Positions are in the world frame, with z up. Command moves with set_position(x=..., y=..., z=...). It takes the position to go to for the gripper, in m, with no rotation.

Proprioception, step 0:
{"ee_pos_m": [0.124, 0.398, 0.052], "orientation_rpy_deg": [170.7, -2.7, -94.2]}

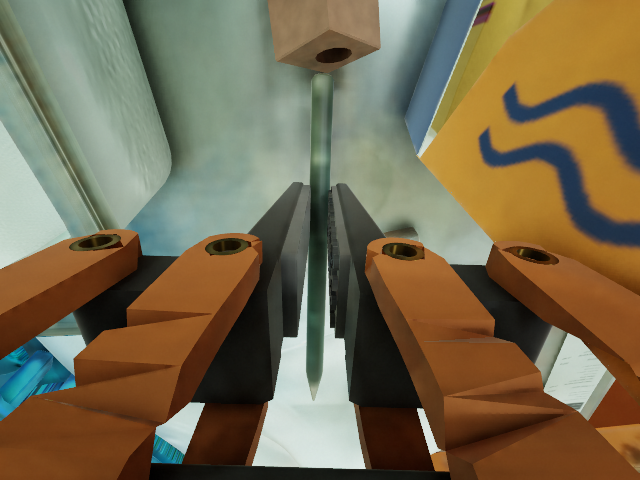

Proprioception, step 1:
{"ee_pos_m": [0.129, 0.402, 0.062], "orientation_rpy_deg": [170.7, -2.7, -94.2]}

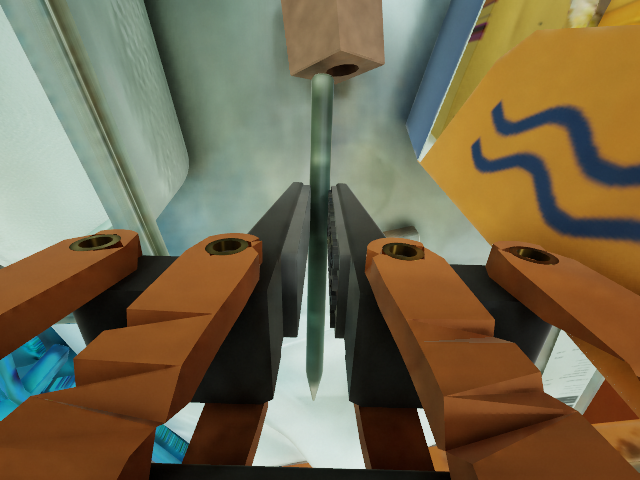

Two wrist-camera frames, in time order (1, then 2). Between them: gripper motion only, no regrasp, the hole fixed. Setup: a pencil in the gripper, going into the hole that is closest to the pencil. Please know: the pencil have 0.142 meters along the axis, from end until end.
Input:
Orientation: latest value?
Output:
[170.7, -2.7, -94.2]

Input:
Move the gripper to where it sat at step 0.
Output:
set_position(x=0.124, y=0.398, z=0.052)
